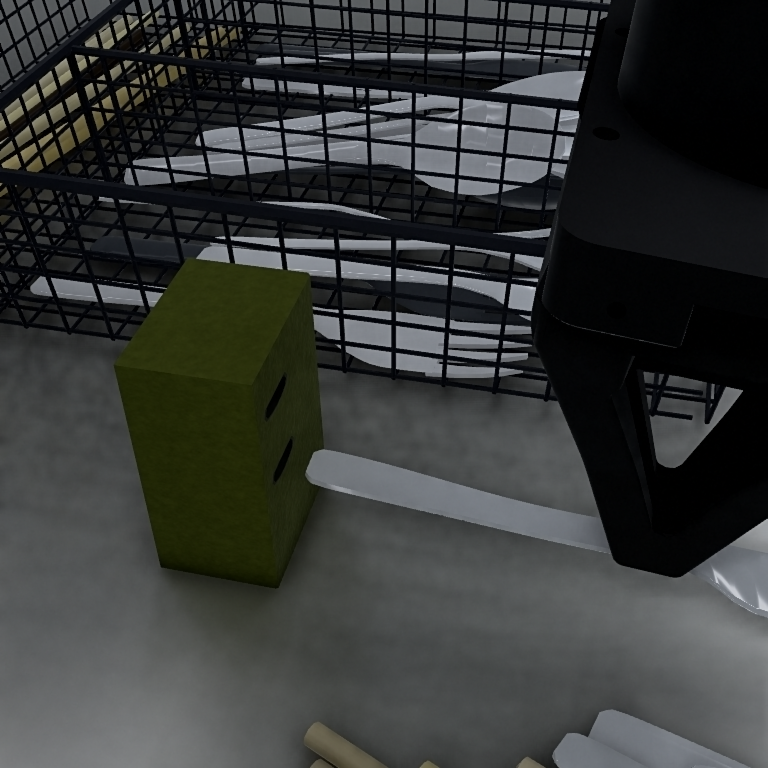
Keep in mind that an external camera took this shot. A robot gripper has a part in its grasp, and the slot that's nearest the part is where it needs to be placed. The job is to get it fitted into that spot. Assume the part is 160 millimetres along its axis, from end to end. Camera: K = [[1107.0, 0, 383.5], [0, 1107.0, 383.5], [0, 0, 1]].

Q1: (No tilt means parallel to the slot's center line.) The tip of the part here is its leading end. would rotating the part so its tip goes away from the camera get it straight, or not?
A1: yes
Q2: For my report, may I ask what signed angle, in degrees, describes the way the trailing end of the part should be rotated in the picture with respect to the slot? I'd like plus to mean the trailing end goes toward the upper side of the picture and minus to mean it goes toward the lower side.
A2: +5°
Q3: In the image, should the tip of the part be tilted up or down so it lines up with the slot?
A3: down
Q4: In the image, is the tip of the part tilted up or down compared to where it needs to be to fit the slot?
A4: up
